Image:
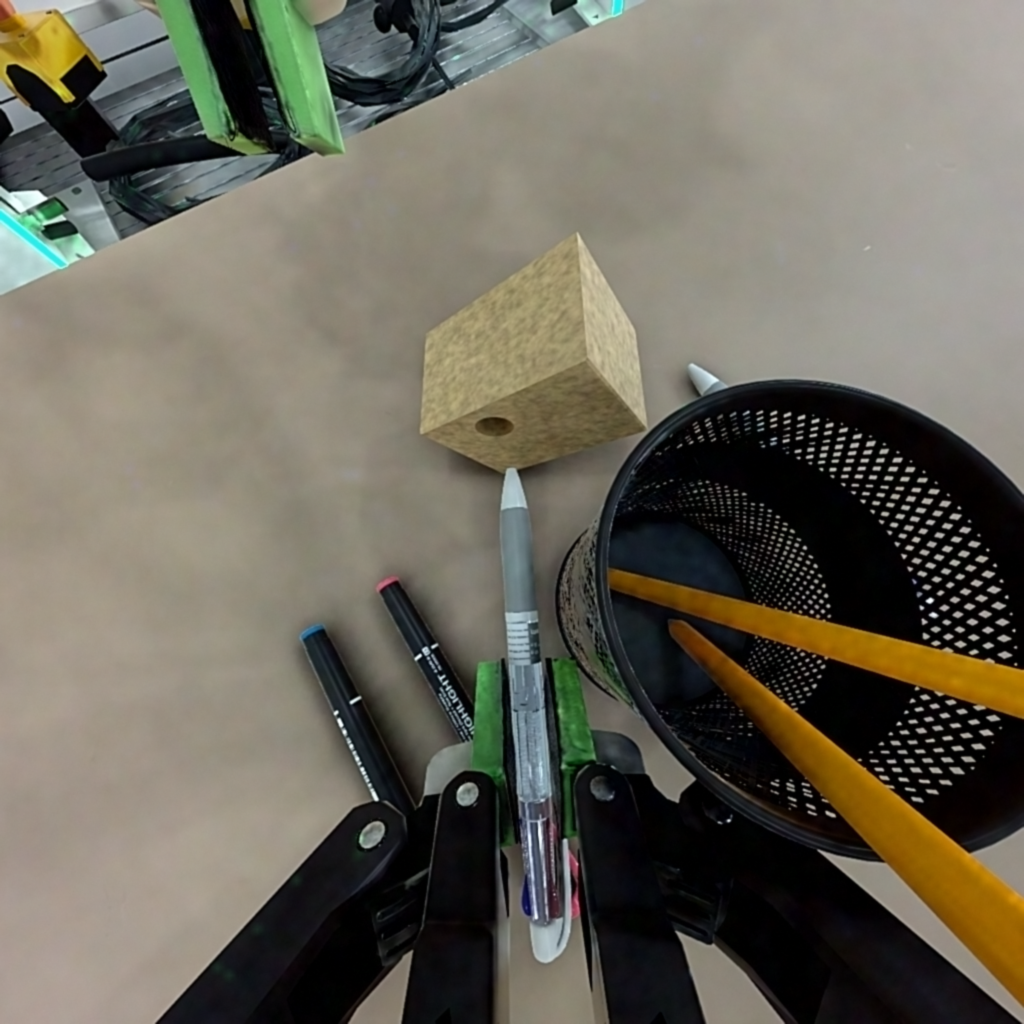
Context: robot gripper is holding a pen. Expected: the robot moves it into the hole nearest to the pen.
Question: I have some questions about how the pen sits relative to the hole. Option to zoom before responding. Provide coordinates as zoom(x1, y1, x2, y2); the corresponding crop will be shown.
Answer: zoom(360, 370, 590, 600)
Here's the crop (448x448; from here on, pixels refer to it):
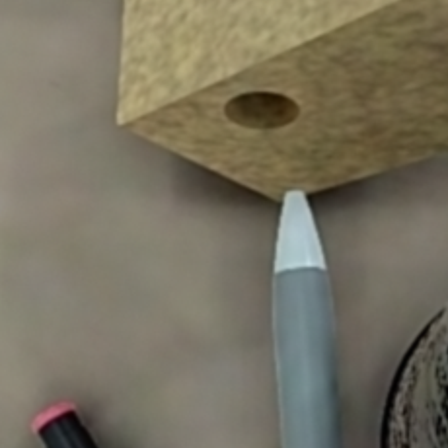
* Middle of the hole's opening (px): (261,111)
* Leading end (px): (294,192)
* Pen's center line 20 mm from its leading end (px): (301,297)
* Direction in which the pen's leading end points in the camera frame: [-0.06, -0.97, 0.22]
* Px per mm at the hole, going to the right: 5.4
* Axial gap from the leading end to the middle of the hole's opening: 14 mm
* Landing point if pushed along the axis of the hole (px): (293,124)
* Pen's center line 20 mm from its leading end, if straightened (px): (296,296)
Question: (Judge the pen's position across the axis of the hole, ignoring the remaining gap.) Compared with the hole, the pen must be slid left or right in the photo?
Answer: Left
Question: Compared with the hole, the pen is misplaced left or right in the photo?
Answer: Right
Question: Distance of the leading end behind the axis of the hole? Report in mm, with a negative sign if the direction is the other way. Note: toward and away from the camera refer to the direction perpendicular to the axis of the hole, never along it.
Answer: 5
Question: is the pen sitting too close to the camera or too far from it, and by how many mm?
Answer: too far from the camera, 5 mm
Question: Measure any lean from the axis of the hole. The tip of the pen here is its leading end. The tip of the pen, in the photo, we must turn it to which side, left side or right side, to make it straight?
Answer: right
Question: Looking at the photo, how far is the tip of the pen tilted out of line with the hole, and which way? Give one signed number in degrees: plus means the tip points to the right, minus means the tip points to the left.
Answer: -3°
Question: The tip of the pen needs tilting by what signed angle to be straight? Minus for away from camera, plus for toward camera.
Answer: -4°
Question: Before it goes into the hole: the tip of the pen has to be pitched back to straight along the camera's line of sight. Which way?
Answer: Away from the lens
